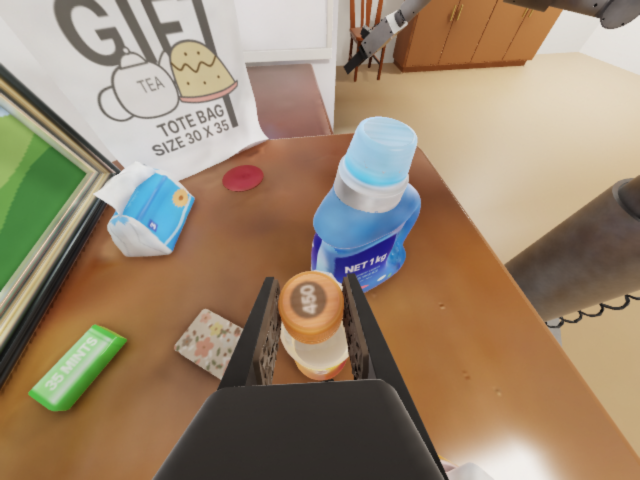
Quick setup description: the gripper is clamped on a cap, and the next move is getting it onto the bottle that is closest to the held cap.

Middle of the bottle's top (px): (318, 289)
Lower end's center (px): (312, 312)
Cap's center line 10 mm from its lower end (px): (311, 305)
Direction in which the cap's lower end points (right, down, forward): [0.01, 0.59, 0.80]
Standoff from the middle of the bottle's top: 4.3 mm
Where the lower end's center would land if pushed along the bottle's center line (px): (312, 314)

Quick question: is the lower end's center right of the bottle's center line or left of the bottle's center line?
Left

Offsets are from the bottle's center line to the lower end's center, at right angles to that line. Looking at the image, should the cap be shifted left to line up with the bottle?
No

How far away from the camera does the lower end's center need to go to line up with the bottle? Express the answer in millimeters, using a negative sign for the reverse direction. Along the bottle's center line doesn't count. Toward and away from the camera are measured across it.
14.1

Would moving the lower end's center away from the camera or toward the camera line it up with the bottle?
Away

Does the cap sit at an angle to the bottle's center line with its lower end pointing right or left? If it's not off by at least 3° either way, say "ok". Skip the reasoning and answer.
ok
